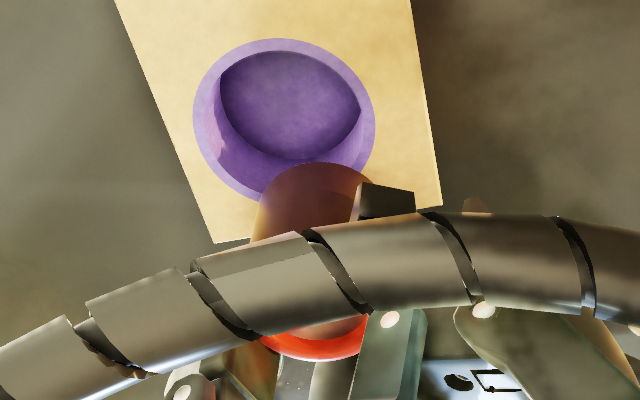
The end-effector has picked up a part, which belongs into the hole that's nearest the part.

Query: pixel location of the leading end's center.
(323, 218)

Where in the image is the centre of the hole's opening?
(283, 129)

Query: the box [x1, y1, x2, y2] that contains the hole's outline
[204, 50, 363, 197]

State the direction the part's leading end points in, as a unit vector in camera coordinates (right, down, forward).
[0.06, -0.55, 0.84]

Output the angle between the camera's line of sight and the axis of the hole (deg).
27°

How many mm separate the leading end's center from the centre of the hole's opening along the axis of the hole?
0.4 mm

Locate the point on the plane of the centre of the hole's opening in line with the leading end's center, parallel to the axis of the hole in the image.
(323, 217)

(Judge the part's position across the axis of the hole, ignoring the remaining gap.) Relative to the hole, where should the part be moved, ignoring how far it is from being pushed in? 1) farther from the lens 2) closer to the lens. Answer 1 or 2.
2

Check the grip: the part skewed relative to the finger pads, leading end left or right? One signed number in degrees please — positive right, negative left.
-1

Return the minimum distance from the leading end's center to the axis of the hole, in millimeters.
30.5 mm
